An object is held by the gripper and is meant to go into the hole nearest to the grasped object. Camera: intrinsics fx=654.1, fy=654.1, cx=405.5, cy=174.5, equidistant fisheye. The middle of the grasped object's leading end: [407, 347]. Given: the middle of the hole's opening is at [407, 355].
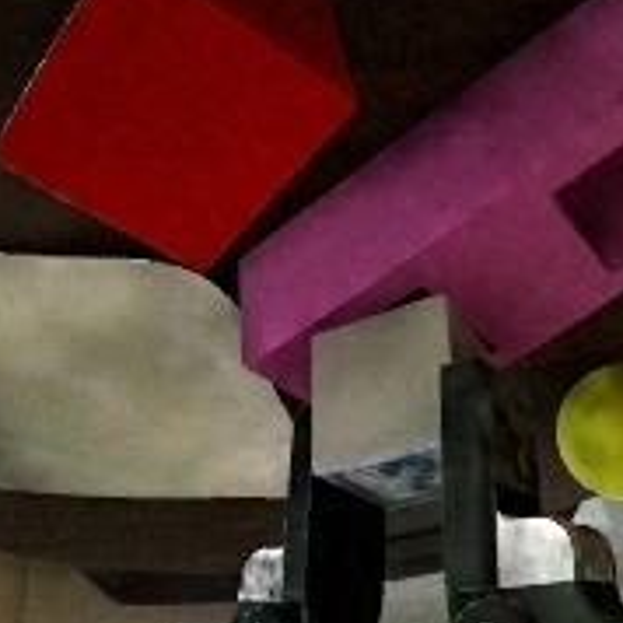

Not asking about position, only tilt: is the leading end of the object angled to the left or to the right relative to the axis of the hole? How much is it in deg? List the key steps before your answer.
Leading end at [407, 347]
20 mm back along its center line: [418, 439]
If it were straight, that would be at [430, 431]
The difference has a component of 14.3 px to the left
At about 5.6 px/mm, that's 14.3 / 5.6 = 2.6 mm
Its tail end leans asin(2.6 / 20) = 7° that way, so its leading end points to the right
So: 7° right
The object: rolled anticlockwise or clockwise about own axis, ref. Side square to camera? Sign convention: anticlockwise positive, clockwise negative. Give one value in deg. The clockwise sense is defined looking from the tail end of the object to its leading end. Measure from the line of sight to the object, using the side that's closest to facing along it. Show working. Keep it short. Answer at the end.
Across its leading end, its midline runs from [347, 366] to [471, 326]
Square to the camera, that would run from [339, 354] to [475, 339]
So it's rolled about 22° anticlockwise
So: 22
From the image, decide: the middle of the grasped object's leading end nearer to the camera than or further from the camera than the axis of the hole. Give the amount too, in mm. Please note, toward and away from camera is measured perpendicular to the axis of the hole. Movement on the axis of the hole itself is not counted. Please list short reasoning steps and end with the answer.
Leading end at [407, 347], hole at [407, 355]
Gap along the axis ≈ 3.1 mm
Pushed straight in, it lands at [404, 335]
Its miss has a component of 19.9 px nearer to the camera
Scale that way ≈ 3.01 px/mm
Offset = 19.9 / 3.01 = 6.6 mm
So: 6.6 mm nearer
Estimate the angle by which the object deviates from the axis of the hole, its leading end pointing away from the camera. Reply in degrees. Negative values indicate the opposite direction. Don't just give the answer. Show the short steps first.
Leading end at [407, 347]
20 mm back along its center line: [418, 439]
If it were straight, that would be at [430, 431]
The difference has a component of 6.4 px further from the camera
At about 2.75 px/mm, that's 6.4 / 2.75 = 2.3 mm
Its tail end leans asin(2.3 / 20) = 7° that way, so its leading end points nearer to the camera
So: -7
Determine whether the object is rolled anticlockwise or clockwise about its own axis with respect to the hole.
Clockwise
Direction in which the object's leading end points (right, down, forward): [-0.09, -0.69, 0.72]
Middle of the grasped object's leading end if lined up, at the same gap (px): [410, 367]
